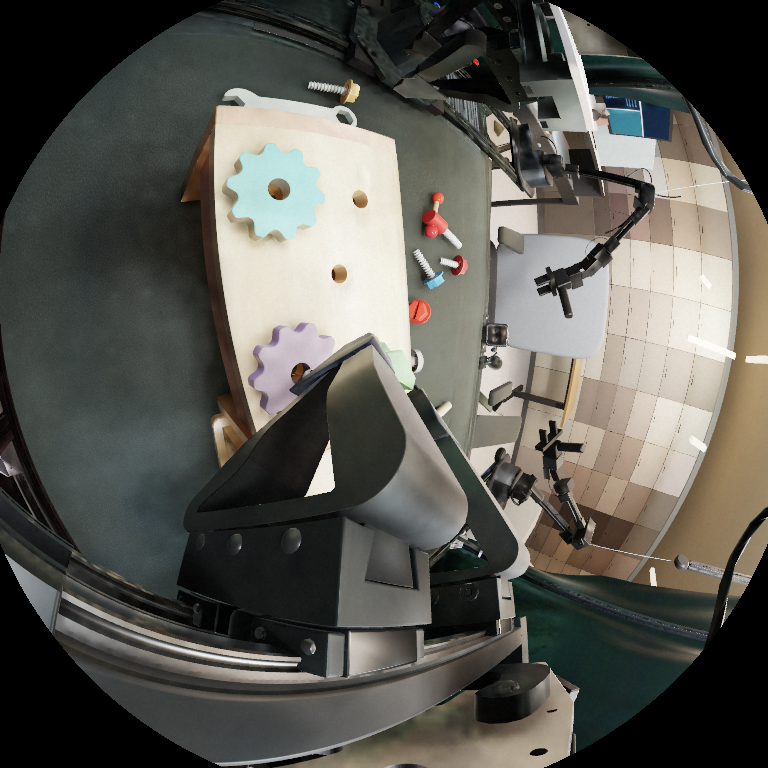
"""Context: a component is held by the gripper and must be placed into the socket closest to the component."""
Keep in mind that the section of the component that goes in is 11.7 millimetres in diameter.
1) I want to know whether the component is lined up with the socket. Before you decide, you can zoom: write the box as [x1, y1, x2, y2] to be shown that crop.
[250, 340, 350, 440]
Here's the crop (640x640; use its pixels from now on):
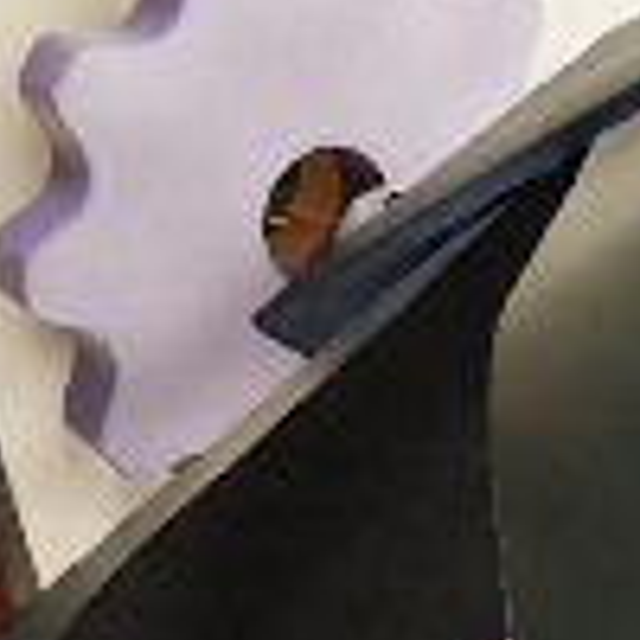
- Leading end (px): [381, 252]
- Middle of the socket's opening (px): [329, 219]
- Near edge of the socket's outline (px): [269, 194]
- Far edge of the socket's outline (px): [386, 243]
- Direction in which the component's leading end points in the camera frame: [-0.72, -0.03, 0.69]
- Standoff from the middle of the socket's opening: 0.002 m
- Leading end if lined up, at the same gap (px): [340, 223]
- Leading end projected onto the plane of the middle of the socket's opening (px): [370, 247]
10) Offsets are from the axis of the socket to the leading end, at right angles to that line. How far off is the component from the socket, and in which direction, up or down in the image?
1 mm down
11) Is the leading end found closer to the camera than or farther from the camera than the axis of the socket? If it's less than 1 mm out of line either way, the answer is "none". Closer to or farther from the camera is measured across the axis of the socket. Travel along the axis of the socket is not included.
Farther
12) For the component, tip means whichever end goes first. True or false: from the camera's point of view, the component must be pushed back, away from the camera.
False
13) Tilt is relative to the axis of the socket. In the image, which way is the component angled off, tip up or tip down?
Tip down
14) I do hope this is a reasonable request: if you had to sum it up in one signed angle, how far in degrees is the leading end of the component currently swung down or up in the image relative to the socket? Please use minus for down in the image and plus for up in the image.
-10.7°
